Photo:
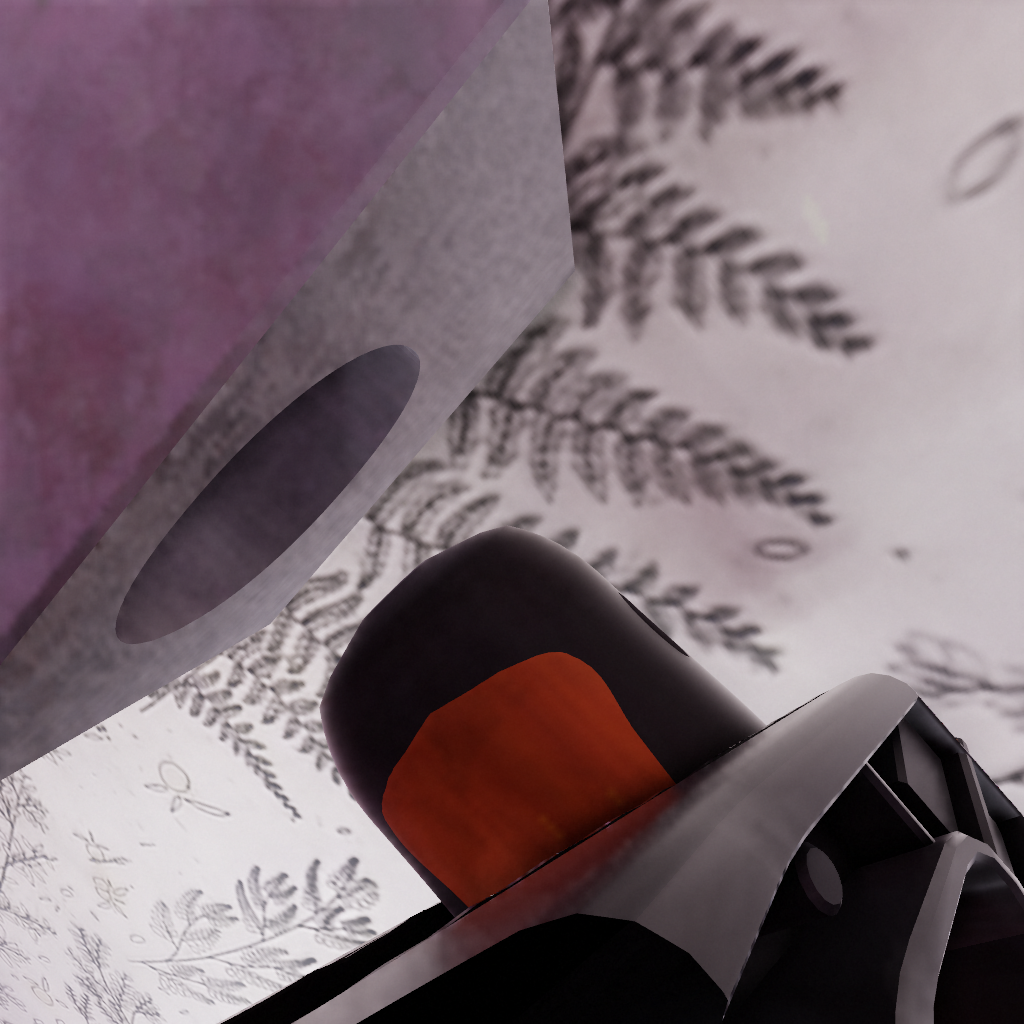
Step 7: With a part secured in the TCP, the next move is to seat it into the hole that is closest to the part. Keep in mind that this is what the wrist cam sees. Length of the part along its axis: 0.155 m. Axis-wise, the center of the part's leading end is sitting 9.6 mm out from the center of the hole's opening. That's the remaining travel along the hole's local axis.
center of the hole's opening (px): [286, 495]
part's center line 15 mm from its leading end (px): [545, 745]
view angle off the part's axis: 87°
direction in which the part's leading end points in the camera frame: [-0.70, -0.71, 0.01]
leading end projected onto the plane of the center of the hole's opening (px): [292, 497]

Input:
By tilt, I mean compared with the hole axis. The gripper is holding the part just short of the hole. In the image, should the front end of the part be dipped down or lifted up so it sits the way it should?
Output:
down

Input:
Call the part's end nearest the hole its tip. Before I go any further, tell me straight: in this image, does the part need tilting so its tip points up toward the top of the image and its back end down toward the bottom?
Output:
No

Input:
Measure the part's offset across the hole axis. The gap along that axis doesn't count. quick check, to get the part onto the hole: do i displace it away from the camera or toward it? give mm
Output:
toward the camera, 1.7 mm
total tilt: 3°
